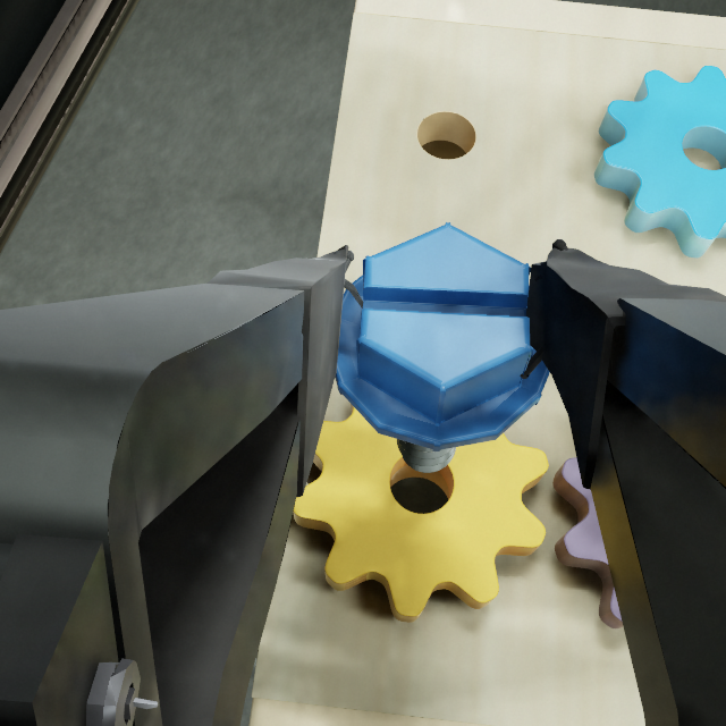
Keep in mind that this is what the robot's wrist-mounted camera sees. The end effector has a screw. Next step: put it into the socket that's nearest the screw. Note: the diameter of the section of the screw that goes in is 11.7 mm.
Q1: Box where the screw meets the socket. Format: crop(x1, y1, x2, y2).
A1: crop(300, 340, 550, 590)
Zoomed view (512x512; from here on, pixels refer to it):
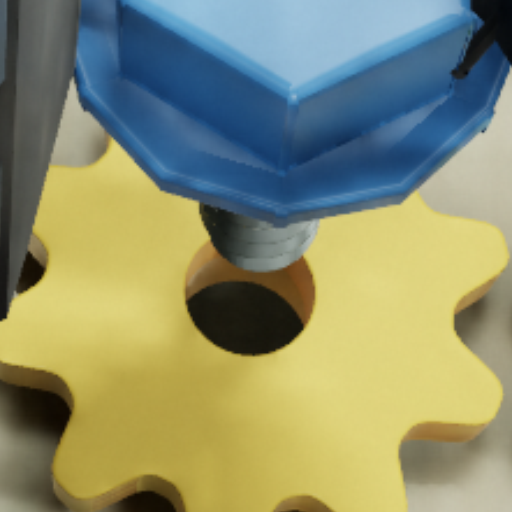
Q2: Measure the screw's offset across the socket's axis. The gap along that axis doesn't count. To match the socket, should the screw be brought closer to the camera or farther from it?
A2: Closer
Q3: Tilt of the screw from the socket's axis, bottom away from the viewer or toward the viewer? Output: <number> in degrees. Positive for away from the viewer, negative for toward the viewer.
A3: -1
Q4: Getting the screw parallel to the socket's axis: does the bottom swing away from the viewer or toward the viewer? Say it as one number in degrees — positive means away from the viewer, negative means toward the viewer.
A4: +1
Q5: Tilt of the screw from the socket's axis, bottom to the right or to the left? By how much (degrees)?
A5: 3 degrees right
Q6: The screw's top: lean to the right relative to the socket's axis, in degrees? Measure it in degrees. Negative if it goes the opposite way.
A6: -3
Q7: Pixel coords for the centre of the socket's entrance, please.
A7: x=249, y=290
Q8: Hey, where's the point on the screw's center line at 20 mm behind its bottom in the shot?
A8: x=273, y=141
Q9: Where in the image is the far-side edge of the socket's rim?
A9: x=267, y=230
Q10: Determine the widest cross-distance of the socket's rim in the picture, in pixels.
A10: 132
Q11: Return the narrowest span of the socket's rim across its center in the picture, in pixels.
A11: 125
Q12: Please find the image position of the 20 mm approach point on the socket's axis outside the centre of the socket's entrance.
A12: x=268, y=229
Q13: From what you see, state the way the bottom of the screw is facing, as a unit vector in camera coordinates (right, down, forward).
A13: [0.02, 0.43, 0.90]
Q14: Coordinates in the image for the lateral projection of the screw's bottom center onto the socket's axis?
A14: x=260, y=255
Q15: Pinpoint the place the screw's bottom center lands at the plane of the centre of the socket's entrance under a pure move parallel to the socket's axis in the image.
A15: x=251, y=258
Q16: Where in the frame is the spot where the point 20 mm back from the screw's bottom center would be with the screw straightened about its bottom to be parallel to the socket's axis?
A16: x=283, y=149
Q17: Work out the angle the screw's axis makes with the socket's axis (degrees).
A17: 3
